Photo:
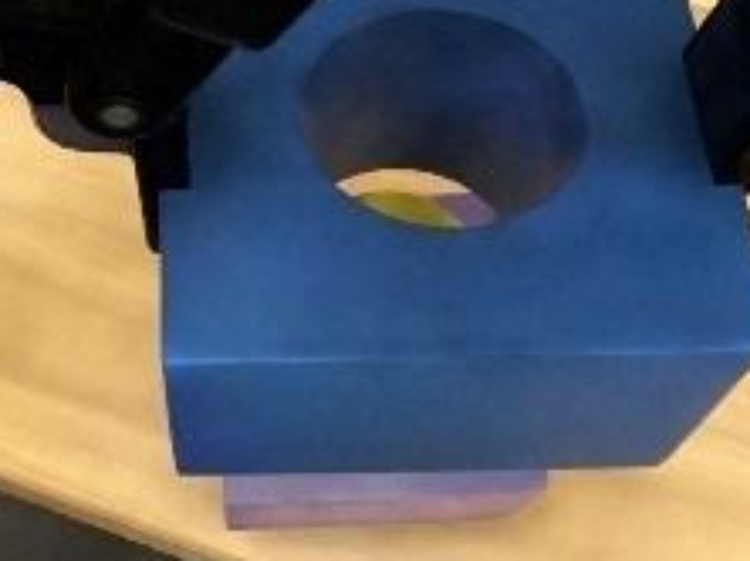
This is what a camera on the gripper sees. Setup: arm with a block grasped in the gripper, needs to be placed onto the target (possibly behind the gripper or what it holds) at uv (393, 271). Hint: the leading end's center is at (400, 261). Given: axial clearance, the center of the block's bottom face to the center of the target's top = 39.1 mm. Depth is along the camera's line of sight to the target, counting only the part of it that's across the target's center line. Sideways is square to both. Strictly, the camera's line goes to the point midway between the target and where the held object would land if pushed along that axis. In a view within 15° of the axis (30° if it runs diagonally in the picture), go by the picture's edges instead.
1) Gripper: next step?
Swing the block's upper end 4° to the right and 8° toward the viewer, pivoting on its leading end. Move the block 15.5 mm away from the viewer. Then guide it straight on.

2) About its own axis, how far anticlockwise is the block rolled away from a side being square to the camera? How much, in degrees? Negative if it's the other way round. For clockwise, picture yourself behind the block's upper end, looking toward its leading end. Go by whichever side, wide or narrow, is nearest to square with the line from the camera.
18

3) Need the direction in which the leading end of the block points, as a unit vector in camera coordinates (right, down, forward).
[0.03, 0.46, 0.89]

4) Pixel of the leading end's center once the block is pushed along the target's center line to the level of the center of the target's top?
(370, 337)
